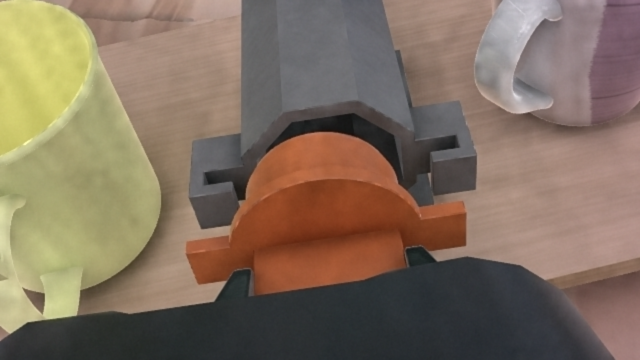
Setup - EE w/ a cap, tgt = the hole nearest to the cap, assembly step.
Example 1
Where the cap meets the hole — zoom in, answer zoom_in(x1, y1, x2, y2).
zoom_in(70, 0, 430, 360)
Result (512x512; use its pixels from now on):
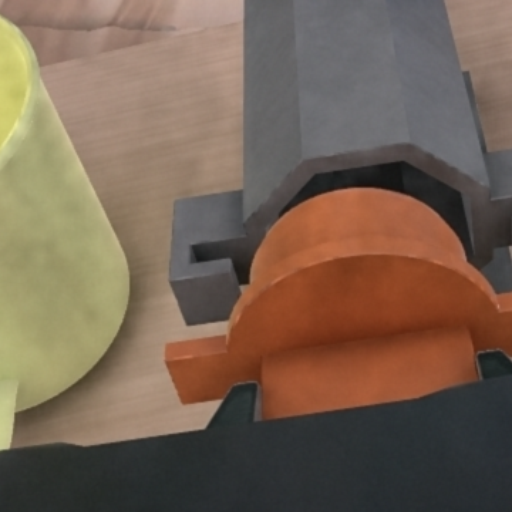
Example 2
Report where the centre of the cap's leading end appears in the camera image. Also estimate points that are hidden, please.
[357, 263]
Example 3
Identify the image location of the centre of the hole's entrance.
[372, 242]
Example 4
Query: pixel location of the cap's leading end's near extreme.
[347, 185]
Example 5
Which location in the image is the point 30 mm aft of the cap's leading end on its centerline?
[371, 393]
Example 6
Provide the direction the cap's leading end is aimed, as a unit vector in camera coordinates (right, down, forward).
[-0.07, -0.68, 0.73]
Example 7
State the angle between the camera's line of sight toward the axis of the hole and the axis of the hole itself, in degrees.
45°
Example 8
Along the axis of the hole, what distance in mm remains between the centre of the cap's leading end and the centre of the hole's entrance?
16.2 mm
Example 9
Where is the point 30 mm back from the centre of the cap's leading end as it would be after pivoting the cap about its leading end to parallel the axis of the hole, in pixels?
[371, 398]
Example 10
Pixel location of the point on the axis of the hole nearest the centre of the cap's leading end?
[379, 303]
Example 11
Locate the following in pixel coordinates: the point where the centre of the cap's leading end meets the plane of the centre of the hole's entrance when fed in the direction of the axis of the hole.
[350, 202]
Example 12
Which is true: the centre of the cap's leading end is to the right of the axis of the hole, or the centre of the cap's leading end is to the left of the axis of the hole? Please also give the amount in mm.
left, 3.3 mm
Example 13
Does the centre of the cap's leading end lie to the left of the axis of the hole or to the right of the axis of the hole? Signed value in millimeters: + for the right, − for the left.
-3.3
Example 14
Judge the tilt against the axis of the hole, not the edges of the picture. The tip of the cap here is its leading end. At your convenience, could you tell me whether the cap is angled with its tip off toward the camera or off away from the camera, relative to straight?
Away
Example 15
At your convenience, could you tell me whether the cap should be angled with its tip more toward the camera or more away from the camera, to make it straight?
Toward
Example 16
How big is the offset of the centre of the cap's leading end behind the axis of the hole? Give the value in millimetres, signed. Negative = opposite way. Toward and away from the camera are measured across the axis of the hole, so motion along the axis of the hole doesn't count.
-11.3
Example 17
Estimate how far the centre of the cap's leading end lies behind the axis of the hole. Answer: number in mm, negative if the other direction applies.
-11.3
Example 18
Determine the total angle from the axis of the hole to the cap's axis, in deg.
2°
